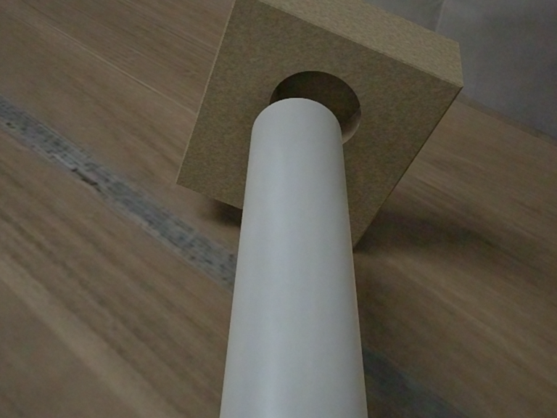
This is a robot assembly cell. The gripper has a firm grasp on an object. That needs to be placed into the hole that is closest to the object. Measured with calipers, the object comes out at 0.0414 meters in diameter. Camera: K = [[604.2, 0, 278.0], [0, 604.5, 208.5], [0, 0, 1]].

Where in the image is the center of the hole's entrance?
[314, 112]
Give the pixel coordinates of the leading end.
[296, 135]
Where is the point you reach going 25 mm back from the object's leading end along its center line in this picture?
[296, 167]
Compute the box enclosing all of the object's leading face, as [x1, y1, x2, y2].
[252, 96, 340, 170]
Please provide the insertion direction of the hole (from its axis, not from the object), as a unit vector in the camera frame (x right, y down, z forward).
[0.17, -0.65, 0.74]
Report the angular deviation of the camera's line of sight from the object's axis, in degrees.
33
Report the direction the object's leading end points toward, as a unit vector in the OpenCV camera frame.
[0.03, -0.65, 0.76]
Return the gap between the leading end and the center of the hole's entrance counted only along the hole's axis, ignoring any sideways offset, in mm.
9.7
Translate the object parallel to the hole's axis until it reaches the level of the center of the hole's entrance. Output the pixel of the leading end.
[299, 123]
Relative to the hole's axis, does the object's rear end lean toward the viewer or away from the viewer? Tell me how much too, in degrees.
3° toward
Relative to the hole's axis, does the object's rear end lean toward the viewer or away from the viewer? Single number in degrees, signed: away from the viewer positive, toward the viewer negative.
-3
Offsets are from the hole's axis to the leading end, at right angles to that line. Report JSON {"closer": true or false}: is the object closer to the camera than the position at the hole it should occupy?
{"closer": false}
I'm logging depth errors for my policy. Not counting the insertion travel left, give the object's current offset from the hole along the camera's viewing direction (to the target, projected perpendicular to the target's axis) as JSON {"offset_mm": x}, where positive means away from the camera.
{"offset_mm": 8.1}
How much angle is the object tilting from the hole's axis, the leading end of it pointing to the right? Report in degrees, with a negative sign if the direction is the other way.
-8
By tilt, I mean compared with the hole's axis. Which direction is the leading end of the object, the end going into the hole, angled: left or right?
left
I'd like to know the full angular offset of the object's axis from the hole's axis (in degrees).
8
